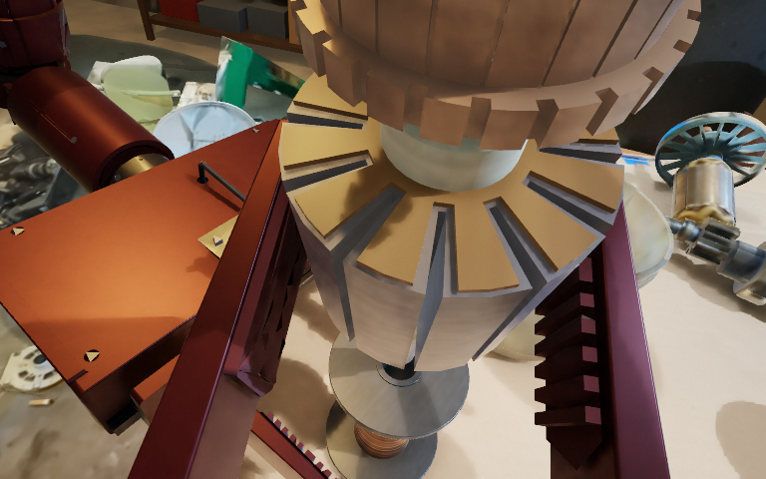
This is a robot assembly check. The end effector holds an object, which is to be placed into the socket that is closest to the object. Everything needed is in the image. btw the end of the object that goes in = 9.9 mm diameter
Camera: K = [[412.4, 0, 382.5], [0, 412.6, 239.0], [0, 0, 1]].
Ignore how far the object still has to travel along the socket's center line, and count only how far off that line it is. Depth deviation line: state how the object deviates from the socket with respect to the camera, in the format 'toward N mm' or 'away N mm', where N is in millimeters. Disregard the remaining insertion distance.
away 3.0 mm

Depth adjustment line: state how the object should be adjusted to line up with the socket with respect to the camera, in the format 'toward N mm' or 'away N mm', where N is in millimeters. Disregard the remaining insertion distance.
toward 3.0 mm

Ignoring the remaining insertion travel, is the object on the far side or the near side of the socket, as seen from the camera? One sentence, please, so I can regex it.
It is on the far side.

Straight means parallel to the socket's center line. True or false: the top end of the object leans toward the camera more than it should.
True

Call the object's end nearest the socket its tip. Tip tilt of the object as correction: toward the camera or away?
As correction, the tip should be tilted 19.3° toward the camera.
